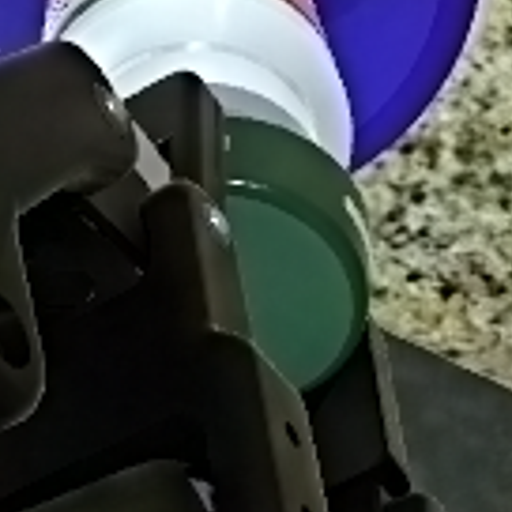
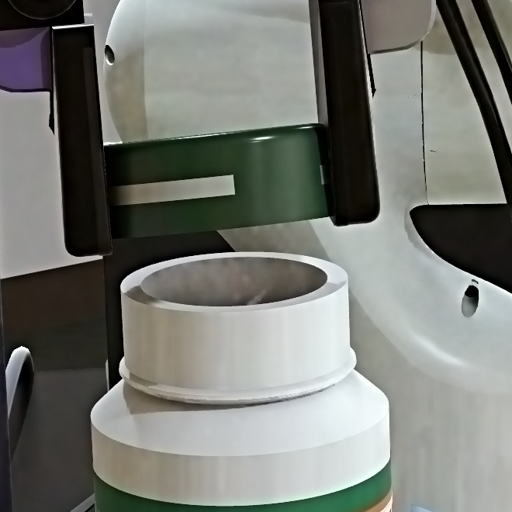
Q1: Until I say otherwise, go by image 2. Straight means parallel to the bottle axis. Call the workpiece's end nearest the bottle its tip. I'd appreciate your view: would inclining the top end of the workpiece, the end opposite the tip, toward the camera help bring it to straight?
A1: Yes
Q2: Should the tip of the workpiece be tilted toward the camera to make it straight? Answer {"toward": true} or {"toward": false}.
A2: {"toward": false}
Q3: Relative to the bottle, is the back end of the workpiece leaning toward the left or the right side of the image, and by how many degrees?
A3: Toward the left side, 3 degrees
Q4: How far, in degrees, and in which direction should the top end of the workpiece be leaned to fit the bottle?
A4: 3° to the right
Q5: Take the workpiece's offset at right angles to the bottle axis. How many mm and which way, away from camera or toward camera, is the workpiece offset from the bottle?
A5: 3 mm toward the camera.
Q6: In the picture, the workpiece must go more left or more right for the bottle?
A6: More right
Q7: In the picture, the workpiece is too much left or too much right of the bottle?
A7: Too much left
